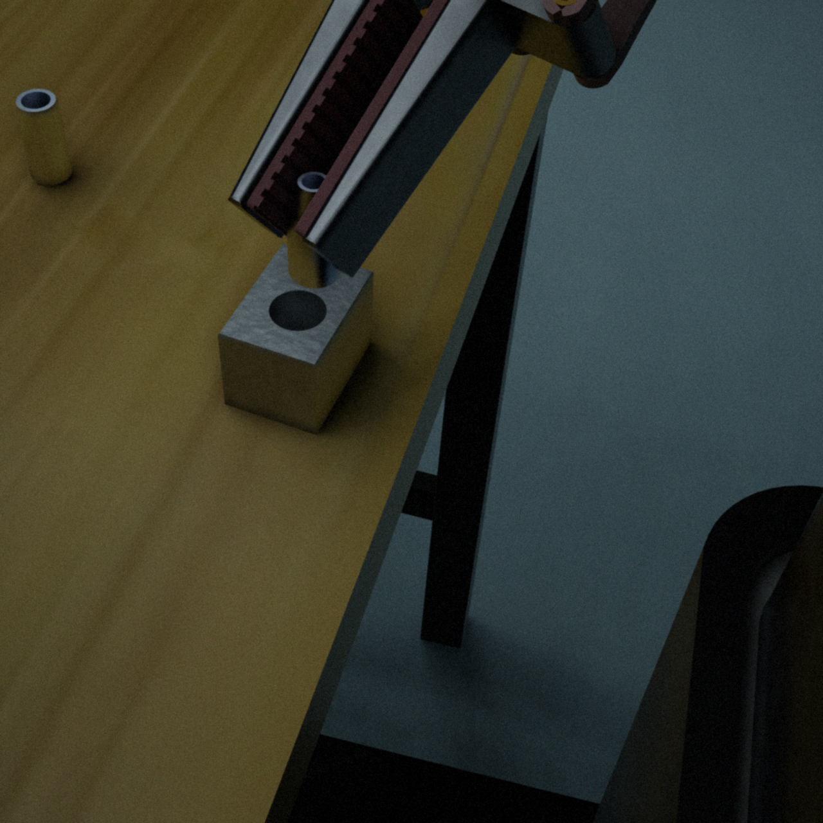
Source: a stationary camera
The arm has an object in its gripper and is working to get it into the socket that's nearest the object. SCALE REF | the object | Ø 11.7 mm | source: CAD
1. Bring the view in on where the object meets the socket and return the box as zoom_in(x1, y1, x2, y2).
zoom_in(220, 130, 490, 400)
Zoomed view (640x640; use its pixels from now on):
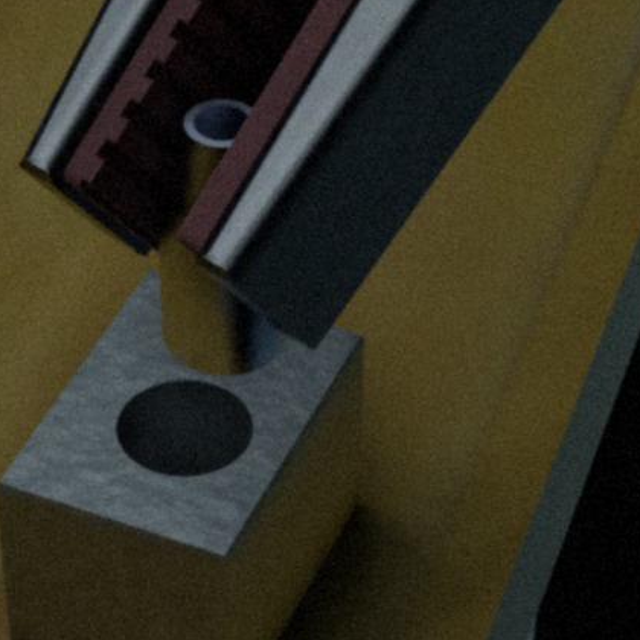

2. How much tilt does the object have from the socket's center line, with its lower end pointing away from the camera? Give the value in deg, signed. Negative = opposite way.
-1

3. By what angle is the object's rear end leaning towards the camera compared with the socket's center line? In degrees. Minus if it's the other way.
-1

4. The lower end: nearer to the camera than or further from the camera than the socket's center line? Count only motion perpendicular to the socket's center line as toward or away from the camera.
Nearer

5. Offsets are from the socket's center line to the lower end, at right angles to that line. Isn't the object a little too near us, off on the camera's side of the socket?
Yes

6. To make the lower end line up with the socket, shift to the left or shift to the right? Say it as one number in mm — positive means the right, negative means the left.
-4.1

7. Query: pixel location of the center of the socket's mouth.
(184, 427)

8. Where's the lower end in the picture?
(224, 335)

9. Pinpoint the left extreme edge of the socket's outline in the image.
(116, 428)

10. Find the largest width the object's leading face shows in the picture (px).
125

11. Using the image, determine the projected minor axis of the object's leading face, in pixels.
84

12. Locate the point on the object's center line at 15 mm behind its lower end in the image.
(223, 211)

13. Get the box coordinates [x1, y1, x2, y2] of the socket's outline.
[116, 380, 253, 476]

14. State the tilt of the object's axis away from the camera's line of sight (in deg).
48

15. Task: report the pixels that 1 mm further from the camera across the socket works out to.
7.0

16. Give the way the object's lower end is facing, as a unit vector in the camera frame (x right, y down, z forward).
[-0.05, 0.66, 0.75]

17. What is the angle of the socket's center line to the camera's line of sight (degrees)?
45

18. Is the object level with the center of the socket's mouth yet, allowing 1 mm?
No

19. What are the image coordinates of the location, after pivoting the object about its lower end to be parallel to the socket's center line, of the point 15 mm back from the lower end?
(222, 212)

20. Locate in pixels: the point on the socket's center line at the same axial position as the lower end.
(180, 297)

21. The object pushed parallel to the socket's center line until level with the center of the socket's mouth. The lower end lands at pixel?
(226, 465)
